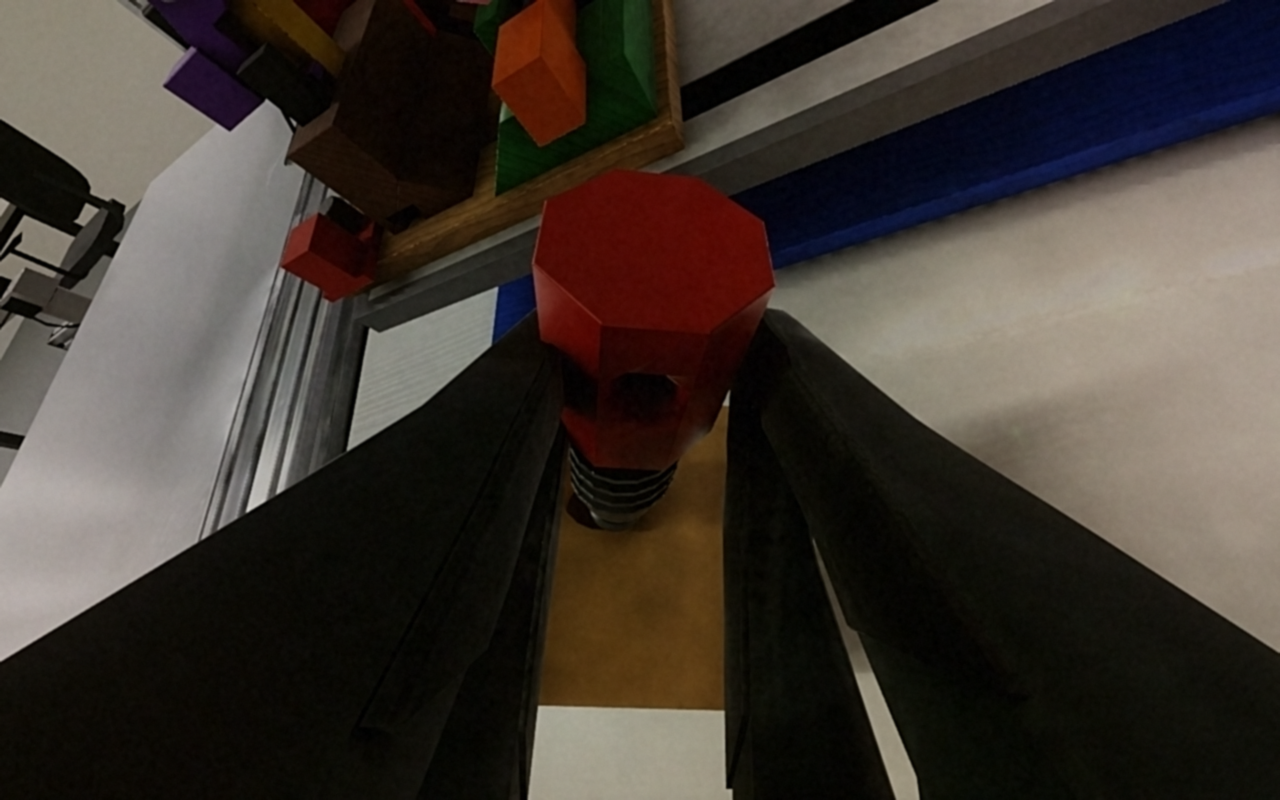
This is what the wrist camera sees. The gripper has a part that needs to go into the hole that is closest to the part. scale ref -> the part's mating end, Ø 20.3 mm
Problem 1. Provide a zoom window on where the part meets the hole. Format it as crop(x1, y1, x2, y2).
crop(400, 300, 790, 690)
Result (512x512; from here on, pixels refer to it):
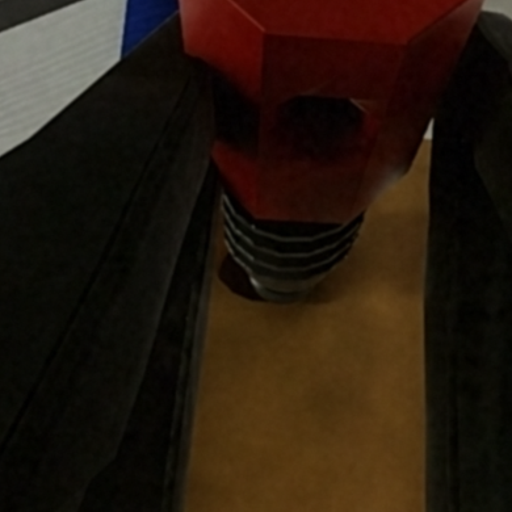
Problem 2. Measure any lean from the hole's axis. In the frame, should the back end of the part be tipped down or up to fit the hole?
down
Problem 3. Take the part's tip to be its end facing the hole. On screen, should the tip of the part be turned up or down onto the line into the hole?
up
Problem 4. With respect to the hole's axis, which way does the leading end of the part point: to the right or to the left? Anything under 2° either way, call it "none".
none
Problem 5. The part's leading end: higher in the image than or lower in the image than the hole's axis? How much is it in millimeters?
lower, 6 mm
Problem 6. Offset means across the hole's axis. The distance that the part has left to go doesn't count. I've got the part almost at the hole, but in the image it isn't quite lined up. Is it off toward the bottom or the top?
bottom
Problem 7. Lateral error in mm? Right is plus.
3 mm
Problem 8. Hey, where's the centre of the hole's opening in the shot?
(266, 243)
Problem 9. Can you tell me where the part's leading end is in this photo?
(282, 272)
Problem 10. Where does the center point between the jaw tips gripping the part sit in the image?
(312, 65)
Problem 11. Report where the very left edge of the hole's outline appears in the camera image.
(208, 242)
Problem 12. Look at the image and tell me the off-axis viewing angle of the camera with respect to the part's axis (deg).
20.7°
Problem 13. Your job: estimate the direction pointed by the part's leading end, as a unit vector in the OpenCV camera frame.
[-0.10, 0.54, 0.83]
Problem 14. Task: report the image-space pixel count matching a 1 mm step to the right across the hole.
5.5
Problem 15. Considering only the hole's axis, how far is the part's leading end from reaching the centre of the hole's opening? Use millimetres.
Unclear when looking along the axis: roughly 0 to 9 mm. A look from the side would help.
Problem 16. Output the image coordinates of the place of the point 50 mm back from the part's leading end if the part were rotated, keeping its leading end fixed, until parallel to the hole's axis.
(300, 173)
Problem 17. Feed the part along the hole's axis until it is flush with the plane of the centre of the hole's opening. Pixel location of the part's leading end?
(282, 274)
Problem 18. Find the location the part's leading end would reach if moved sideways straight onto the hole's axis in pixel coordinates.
(266, 241)
